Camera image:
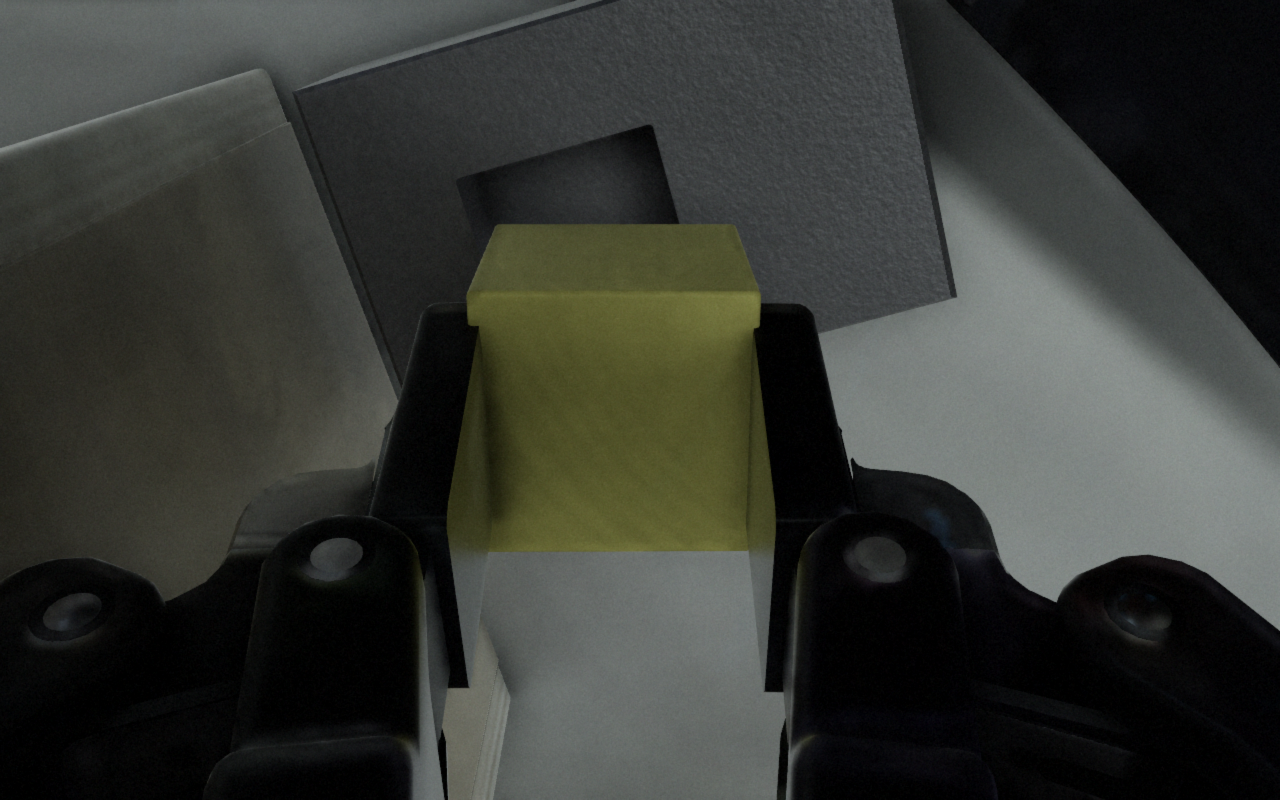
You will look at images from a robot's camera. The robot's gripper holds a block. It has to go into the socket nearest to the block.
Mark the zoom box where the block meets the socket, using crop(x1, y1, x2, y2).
crop(320, 0, 810, 490)
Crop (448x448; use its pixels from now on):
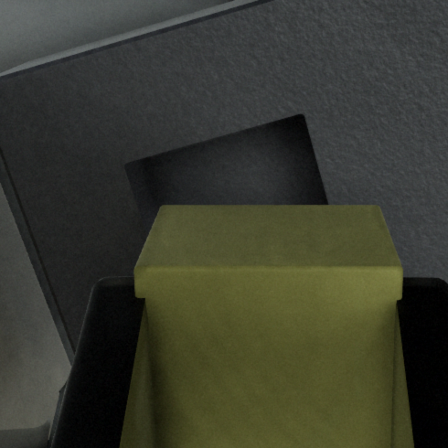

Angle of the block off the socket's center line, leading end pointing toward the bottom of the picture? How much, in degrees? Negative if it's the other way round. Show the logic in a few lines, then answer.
Leading end at (271, 308)
20 mm back along its center line: (269, 360)
If it were straight, that would be at (267, 357)
The difference has a component of 3.6 px toward the bottom of the picture
At about 7.61 px/mm, that's 3.6 / 7.61 = 0.5 mm
Its back end leans asin(0.5 / 20) = 1° that way, so its leading end points toward the top of the picture
=> -1

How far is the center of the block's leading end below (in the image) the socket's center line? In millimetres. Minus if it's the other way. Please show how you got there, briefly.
Leading end at (271, 308), socket at (239, 227)
Gap along the axis ≈ 38.2 mm
Pushed straight in, it lands at (275, 242)
Its miss has a component of 14.5 px toward the bottom of the picture
Scale that way ≈ 5.7 px/mm
Offset = 14.5 / 5.7 = 2.5 mm
=> 2.5

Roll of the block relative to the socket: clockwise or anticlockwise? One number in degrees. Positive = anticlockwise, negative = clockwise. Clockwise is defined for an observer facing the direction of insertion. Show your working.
Across its leading end, its midline runs from (164, 308) to (377, 308)
Matched to the socket, that would run from (169, 335) to (374, 280)
So it's rolled about 16° clockwise
=> -16
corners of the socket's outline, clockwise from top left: (123, 163), (303, 112), (351, 288), (179, 334)
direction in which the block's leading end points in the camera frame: [-0.01, -0.37, 0.93]
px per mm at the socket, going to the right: 5.8
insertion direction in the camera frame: [0.00, -0.35, 0.94]
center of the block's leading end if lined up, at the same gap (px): (226, 291)
